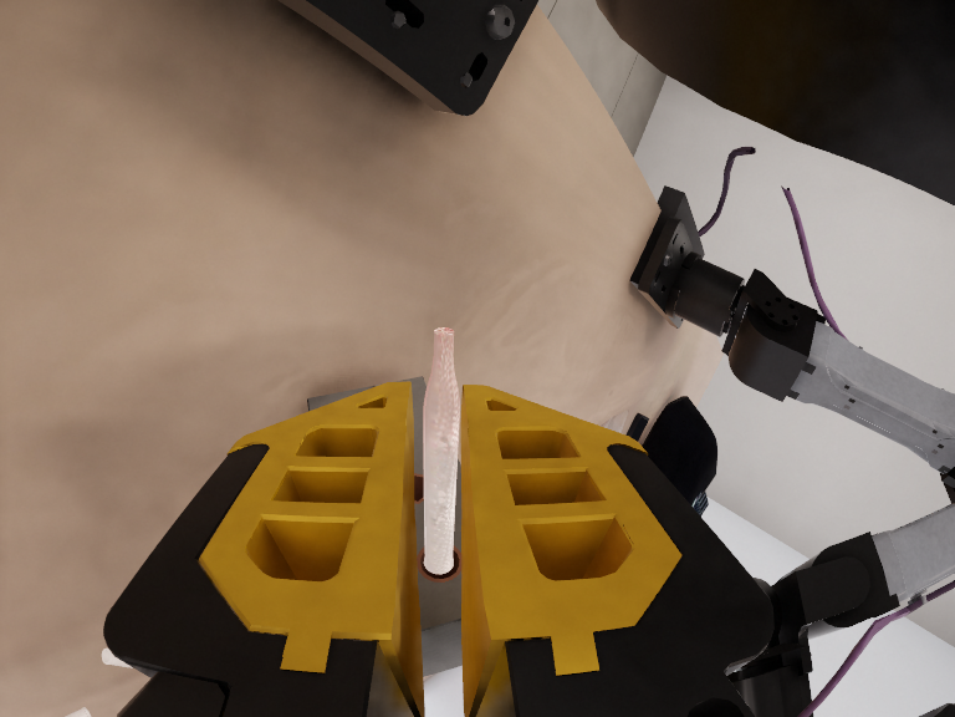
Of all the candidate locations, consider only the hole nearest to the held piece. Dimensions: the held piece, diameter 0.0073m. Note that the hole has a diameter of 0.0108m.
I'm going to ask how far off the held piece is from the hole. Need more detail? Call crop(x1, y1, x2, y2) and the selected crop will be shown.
crop(330, 440, 530, 640)
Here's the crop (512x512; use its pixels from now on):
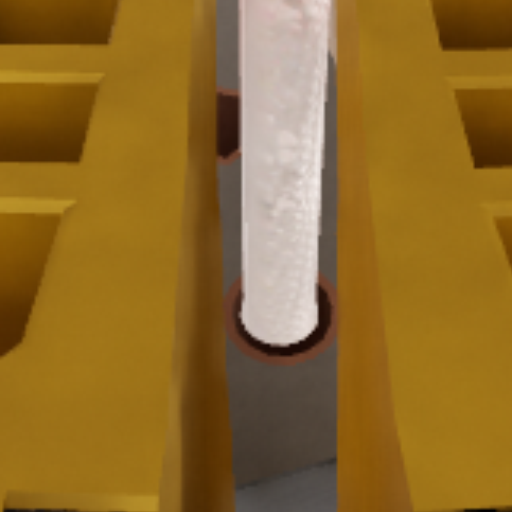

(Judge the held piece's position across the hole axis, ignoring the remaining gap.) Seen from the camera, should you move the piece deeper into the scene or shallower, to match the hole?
Deeper

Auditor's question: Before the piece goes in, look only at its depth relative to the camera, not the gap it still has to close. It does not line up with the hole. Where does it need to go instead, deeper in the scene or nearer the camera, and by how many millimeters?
Deeper in the scene, 7.7 mm

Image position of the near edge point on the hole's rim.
(283, 356)

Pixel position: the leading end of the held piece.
(279, 314)

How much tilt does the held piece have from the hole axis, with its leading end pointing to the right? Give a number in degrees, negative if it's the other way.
-1

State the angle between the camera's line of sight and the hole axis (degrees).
27

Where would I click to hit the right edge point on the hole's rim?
(332, 311)

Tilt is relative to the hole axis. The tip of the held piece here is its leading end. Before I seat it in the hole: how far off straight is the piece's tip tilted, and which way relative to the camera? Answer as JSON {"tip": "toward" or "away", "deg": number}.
{"tip": "toward", "deg": 10}

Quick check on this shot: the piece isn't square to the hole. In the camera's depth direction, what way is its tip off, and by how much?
Toward the camera, 10°

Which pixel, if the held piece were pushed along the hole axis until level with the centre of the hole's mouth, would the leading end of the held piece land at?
(281, 375)

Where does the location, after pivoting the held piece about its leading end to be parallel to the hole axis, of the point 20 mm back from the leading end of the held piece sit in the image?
(276, 207)

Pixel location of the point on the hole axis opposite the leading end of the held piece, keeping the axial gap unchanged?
(280, 246)

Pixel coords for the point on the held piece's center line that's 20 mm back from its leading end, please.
(281, 175)

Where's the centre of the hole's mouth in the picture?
(282, 312)

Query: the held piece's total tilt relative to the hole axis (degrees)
10
